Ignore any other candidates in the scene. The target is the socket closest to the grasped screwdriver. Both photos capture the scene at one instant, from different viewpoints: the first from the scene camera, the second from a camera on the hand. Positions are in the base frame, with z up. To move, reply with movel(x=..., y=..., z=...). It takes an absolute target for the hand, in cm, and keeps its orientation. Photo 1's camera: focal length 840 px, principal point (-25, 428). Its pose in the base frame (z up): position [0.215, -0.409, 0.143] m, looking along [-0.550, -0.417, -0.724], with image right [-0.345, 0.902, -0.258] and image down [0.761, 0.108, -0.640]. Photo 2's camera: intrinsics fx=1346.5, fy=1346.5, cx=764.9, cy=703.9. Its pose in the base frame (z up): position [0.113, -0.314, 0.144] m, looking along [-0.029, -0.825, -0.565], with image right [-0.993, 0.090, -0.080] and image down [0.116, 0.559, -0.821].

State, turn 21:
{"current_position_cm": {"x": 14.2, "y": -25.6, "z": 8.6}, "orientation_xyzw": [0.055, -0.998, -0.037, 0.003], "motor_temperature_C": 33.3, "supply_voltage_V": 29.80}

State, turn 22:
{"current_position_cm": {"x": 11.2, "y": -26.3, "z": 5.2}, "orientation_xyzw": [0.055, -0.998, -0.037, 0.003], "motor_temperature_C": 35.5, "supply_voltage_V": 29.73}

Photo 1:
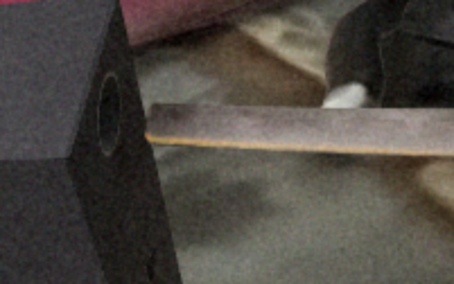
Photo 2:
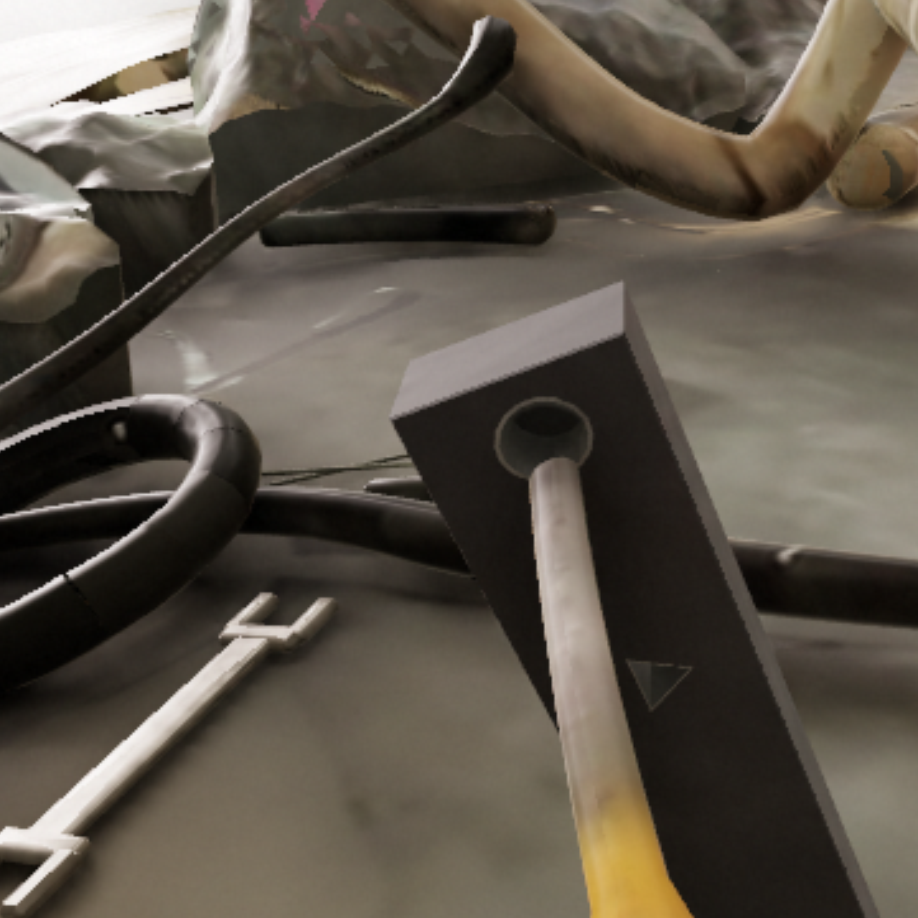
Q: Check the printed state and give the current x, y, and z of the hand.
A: {"x": 11.2, "y": -26.3, "z": 5.2}
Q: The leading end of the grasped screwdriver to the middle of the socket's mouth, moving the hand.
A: movel(x=11.3, y=-26.7, z=5.4)
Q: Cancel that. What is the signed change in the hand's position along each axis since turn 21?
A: {"x": -3.0, "y": -0.7, "z": -3.4}
